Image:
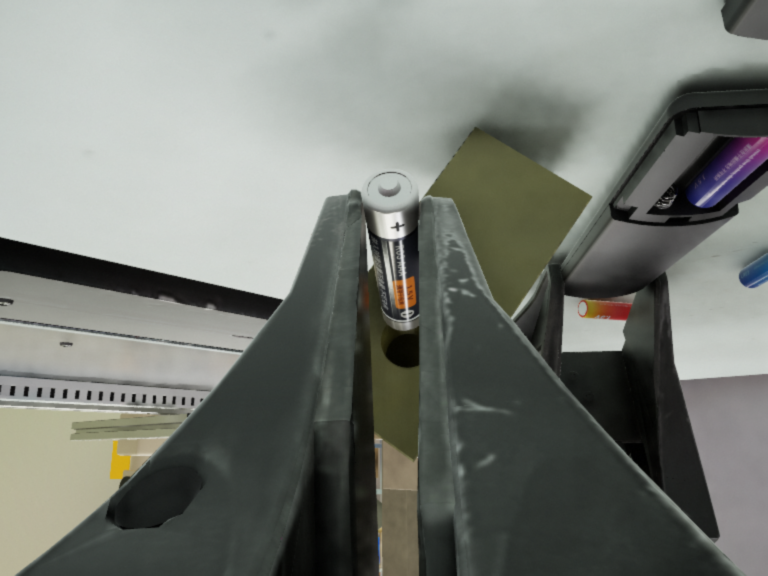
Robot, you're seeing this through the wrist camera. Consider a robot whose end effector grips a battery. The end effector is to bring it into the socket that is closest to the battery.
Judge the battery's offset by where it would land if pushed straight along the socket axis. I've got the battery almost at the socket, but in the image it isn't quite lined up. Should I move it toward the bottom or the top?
bottom
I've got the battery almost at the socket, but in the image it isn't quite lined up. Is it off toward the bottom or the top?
top
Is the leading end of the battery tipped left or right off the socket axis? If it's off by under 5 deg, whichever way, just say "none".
none
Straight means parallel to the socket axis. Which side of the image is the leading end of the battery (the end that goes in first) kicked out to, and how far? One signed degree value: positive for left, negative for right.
-2°
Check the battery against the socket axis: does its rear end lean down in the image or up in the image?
up
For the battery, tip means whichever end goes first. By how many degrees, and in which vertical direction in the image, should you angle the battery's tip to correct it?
18° up
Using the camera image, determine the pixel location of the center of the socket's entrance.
(407, 341)
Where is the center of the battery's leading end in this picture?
(404, 313)
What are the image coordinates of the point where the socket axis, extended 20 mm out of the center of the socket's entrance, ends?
(406, 324)
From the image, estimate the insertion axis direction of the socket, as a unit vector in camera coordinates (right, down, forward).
[0.05, 0.25, 0.97]
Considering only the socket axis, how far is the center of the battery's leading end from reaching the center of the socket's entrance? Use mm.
Can't tell exactly from nearly end-on: roughly 0 to 15 mm. A look from the side would help.
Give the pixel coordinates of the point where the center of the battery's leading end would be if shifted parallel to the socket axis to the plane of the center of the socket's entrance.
(404, 317)
